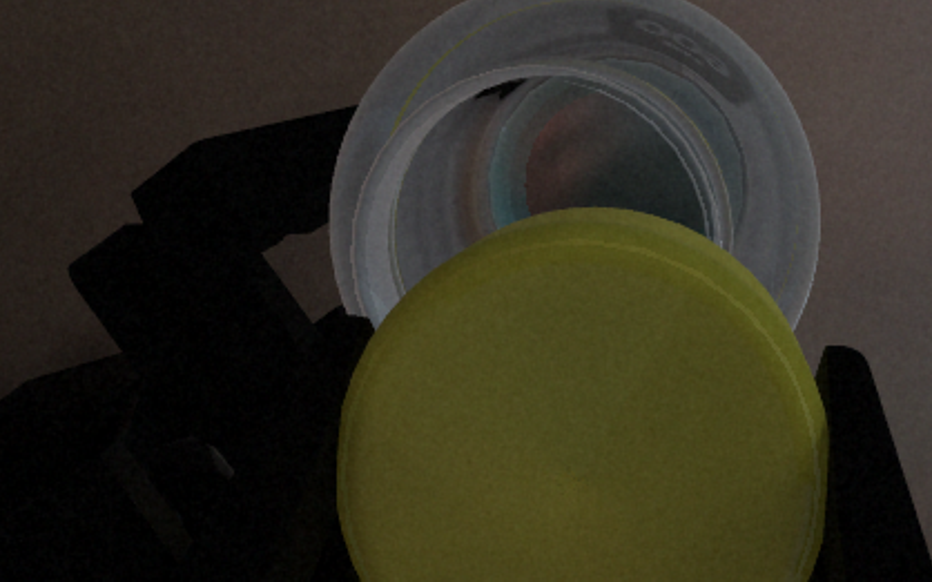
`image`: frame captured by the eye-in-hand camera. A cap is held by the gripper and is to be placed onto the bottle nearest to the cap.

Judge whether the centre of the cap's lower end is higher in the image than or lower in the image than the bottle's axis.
Lower
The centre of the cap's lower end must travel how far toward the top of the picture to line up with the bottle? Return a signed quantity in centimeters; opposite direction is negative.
1.6
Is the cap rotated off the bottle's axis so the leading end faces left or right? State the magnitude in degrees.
Right, 0.8°
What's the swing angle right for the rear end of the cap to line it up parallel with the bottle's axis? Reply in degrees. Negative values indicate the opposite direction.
0.8
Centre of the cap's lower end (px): [595, 422]
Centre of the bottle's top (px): [535, 250]
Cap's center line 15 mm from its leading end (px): [582, 468]
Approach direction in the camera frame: [0.03, 0.01, 1.00]
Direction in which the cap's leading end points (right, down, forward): [0.04, -0.02, 1.00]
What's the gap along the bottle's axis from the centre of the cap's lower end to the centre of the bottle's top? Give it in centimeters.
Hard to tell from nearly end-on: probably 0 to 0.7 cm. A side view would help.
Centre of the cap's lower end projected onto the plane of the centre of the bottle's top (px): [598, 414]
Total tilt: 1.8°
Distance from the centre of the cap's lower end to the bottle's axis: 1.7 cm
